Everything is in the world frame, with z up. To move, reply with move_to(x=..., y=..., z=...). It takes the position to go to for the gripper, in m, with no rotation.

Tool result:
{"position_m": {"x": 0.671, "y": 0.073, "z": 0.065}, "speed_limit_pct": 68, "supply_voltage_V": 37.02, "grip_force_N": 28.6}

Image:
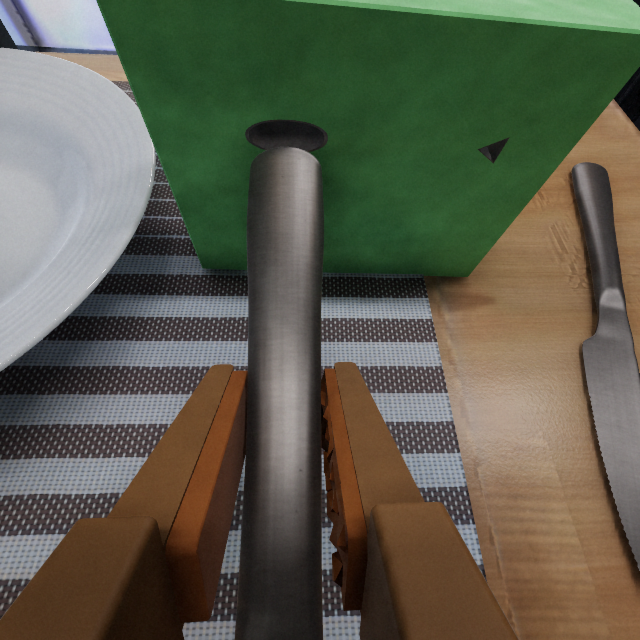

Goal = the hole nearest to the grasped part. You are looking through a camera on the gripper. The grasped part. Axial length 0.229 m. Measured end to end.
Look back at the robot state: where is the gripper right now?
{"x": 0.671, "y": 0.073, "z": 0.065}
